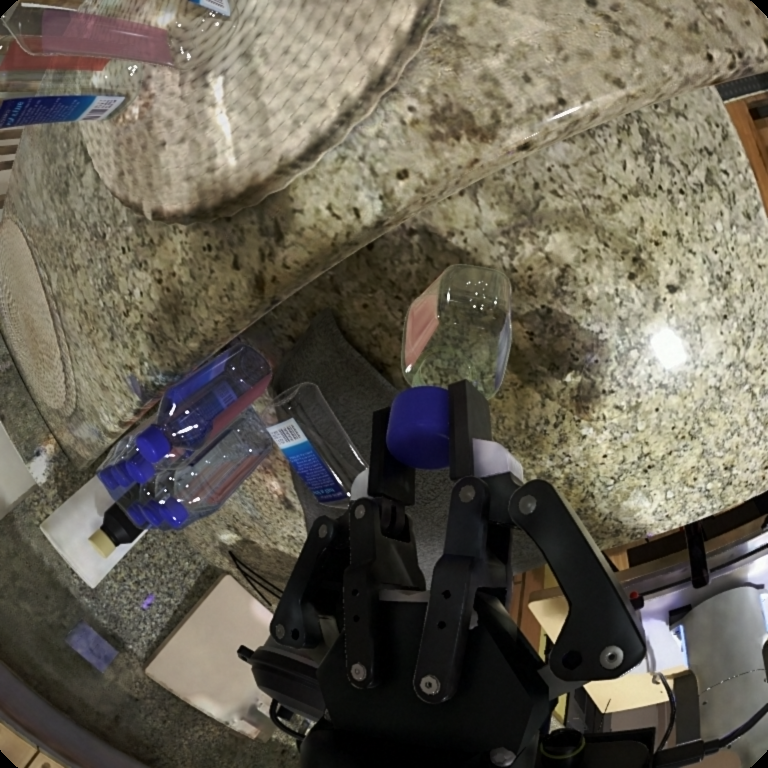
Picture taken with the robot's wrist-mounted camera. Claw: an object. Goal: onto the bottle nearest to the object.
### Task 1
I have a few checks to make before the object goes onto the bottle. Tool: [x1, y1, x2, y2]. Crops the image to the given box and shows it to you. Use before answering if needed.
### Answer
[370, 340, 540, 510]
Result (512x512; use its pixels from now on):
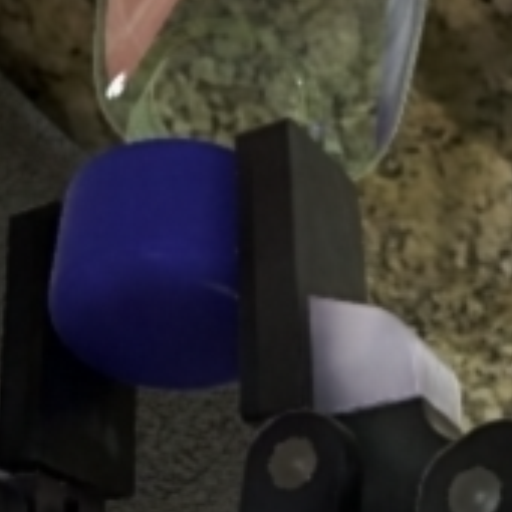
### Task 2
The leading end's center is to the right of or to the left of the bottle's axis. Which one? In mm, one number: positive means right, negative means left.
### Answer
0.2
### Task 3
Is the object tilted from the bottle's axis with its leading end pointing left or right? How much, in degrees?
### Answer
13° left
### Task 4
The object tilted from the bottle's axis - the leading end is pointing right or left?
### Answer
Left
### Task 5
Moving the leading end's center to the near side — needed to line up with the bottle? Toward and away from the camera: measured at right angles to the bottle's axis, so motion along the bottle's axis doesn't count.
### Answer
No
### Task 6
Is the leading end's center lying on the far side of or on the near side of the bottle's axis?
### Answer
Near side
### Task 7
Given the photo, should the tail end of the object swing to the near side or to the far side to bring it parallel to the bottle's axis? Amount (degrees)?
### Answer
17° to the near side
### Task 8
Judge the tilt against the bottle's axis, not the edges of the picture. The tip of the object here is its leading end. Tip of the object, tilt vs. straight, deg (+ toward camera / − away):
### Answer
17°
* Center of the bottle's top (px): (207, 150)
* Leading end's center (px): (181, 215)
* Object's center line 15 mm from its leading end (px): (170, 308)
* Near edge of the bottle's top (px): (235, 79)
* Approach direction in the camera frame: [0.32, -0.45, 0.83]
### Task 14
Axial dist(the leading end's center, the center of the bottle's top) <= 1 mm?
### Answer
No
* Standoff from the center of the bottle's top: 21.6 mm
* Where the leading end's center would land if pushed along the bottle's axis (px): (212, 140)
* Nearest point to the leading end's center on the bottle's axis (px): (176, 225)
